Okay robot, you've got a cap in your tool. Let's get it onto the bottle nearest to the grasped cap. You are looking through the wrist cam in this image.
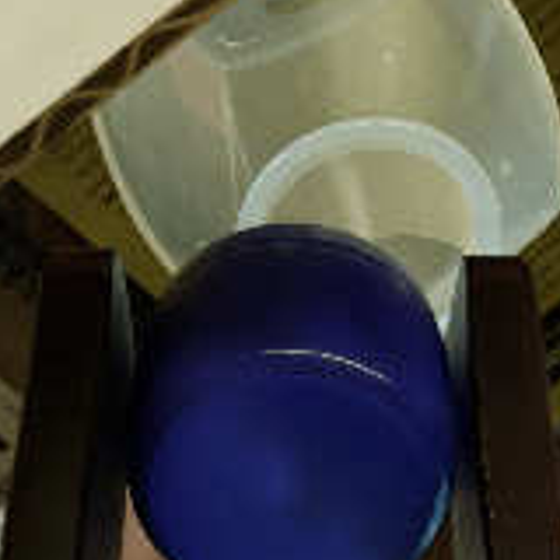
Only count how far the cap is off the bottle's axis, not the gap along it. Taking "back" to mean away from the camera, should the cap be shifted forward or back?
back
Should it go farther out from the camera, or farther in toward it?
Farther out from the camera, 5.2 mm.
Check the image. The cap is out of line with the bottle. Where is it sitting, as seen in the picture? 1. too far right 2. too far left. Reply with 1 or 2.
2
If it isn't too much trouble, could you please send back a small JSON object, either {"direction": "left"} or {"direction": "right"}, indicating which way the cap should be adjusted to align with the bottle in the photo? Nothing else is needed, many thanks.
{"direction": "right"}
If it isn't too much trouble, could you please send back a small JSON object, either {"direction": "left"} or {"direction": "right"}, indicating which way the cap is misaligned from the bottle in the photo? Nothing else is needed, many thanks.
{"direction": "left"}
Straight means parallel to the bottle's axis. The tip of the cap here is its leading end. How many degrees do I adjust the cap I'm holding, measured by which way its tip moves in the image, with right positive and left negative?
-6.3°
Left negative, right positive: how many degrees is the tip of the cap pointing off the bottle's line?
6.3°
